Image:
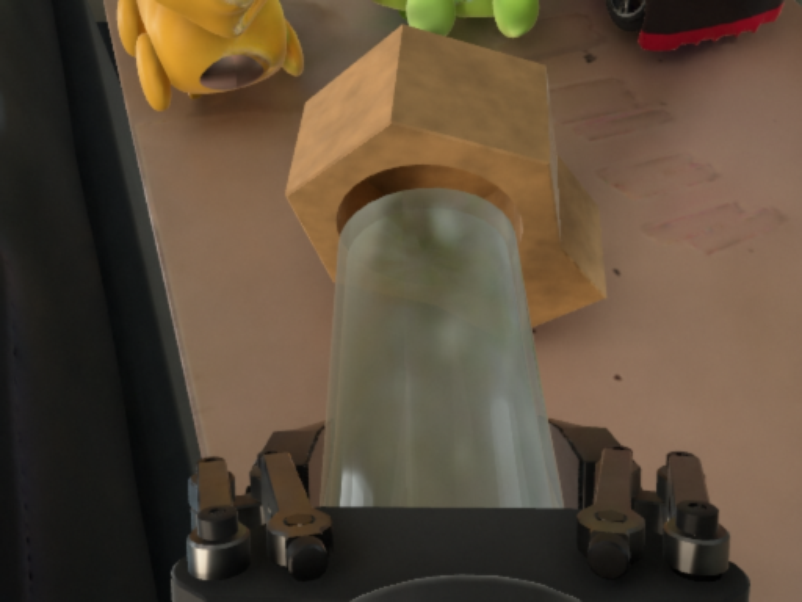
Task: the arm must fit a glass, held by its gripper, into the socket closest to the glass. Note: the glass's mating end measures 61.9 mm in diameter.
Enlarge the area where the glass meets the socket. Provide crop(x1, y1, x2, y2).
crop(190, 110, 670, 590)
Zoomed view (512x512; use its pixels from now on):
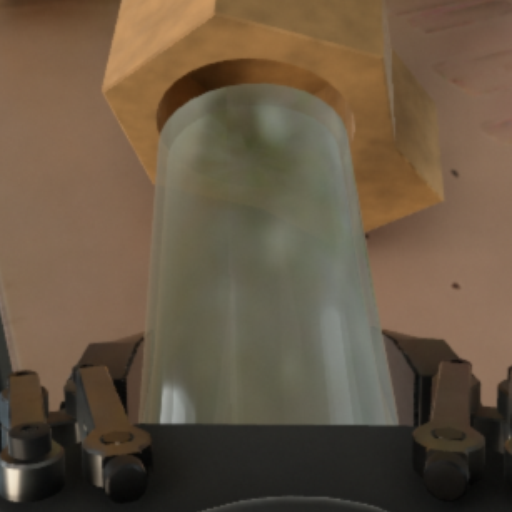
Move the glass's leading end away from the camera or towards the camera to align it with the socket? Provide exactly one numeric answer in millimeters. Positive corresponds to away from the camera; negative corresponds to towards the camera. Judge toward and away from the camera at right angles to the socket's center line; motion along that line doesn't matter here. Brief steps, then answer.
Leading end at (252, 149), socket at (254, 129)
Gap along the axis ≈ 7.8 mm
Pushed straight in, it lands at (254, 130)
Its miss has a component of 0.9 px away from the camera
Scale that way ≈ 1.99 px/mm
Offset = 0.9 / 1.99 = 0.5 mm
So: -0.5
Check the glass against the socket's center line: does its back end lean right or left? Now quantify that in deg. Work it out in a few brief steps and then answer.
Leading end at (252, 149)
50 mm back along its center line: (259, 287)
If it were straight, that would be at (242, 288)
The difference has a component of 17.6 px right
At about 3.54 px/mm, that's 17.6 / 3.54 = 5.0 mm
Its back end leans asin(5.0 / 50) = 6° that way, so its leading end points left
So: right, 6°
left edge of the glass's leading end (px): (158, 149)
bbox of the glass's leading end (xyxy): [158, 83, 347, 203]
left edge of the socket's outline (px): (156, 121)
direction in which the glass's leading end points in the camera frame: [-0.02, -0.82, 0.57]
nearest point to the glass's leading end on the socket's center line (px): (253, 148)
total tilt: 6°
